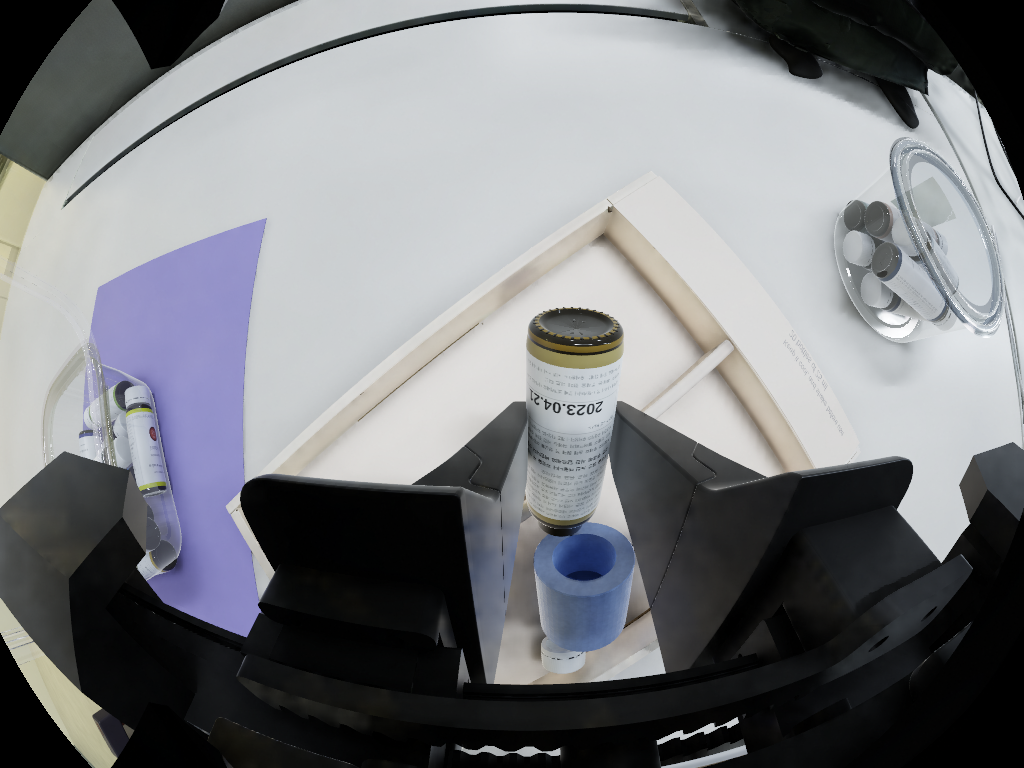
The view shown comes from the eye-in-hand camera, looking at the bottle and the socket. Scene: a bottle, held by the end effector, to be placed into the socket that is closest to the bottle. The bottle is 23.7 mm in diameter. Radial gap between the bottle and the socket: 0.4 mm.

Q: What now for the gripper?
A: Tilt the bottle's back end 6 deg left and 7 deg to the far side, pivoting on its leading end. Move the bottle 8 mm right and 4 mm to the far side. Then guide it straight in.
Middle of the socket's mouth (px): x=584, y=556
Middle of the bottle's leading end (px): x=560, y=518
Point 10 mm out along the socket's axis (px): x=584, y=538
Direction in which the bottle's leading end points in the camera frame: [0.02, 0.86, 0.52]
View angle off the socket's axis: 41 deg
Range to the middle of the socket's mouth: 15.5 cm
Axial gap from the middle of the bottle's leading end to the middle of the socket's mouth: 24 mm
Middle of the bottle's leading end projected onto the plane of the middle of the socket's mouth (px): x=562, y=563
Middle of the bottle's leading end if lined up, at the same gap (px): x=584, y=510
